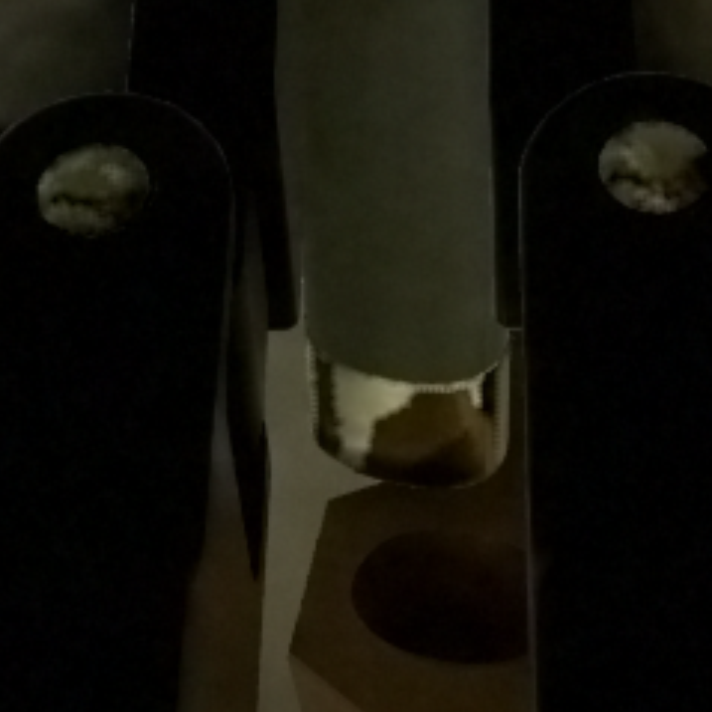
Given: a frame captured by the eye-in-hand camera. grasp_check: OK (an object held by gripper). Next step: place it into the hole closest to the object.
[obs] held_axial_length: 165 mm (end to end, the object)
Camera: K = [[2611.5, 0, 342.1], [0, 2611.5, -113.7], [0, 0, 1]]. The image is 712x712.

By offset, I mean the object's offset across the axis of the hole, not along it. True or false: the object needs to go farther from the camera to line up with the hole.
False

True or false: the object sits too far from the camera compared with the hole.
True

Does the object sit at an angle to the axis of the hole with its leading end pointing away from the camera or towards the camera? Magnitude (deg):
3° away

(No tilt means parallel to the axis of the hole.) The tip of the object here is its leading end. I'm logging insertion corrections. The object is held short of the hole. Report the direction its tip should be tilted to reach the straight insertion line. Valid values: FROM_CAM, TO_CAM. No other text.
TO_CAM

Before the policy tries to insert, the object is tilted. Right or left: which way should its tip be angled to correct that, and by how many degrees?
Right, 4 degrees

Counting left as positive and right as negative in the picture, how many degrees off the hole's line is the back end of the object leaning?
-4°

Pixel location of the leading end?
[408, 439]

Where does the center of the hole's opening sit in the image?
[455, 595]

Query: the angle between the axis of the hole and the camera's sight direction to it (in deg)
29

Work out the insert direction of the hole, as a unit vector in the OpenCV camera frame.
[0.11, 0.70, 0.71]

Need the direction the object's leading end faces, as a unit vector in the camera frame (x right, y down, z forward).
[0.03, 0.67, 0.74]

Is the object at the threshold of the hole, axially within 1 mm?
no

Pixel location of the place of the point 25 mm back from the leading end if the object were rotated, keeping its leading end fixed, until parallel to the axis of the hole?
[376, 254]

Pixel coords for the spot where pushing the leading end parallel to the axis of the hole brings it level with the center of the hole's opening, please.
[418, 500]
